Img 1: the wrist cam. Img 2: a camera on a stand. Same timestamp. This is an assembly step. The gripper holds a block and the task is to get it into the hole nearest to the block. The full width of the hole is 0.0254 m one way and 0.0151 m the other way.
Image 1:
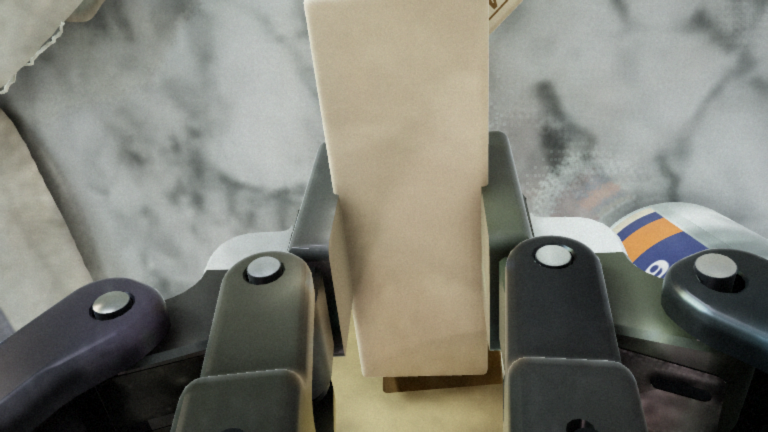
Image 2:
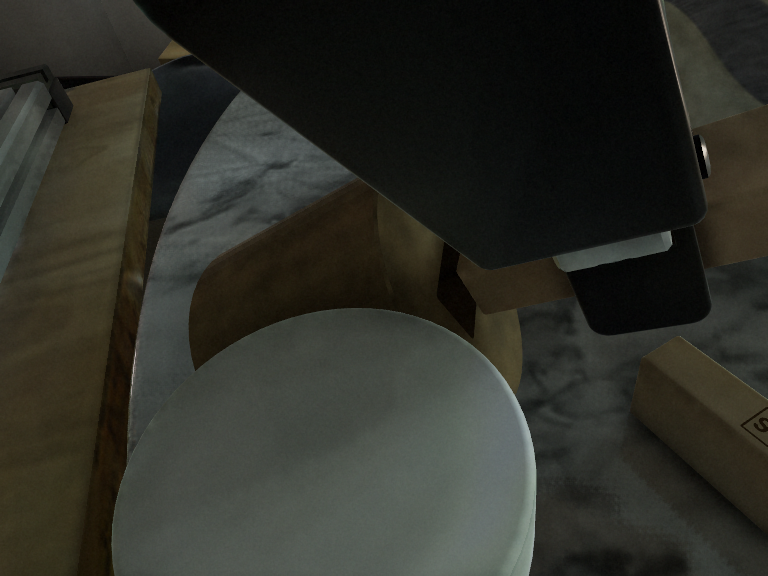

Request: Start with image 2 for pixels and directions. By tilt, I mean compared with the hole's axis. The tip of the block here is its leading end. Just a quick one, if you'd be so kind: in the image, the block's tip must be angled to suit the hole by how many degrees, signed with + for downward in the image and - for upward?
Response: +7°
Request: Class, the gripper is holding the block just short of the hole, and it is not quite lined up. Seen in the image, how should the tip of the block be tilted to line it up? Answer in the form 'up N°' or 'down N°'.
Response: down 7°
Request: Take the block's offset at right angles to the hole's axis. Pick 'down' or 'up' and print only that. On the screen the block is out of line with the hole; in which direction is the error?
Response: up
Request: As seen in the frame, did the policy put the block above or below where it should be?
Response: Above
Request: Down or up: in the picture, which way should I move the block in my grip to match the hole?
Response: down
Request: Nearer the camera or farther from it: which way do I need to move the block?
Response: Nearer the camera.
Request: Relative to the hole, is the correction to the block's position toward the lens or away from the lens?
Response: Toward the lens
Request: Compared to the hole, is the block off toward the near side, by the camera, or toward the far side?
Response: Toward the far side, 1.6 mm.
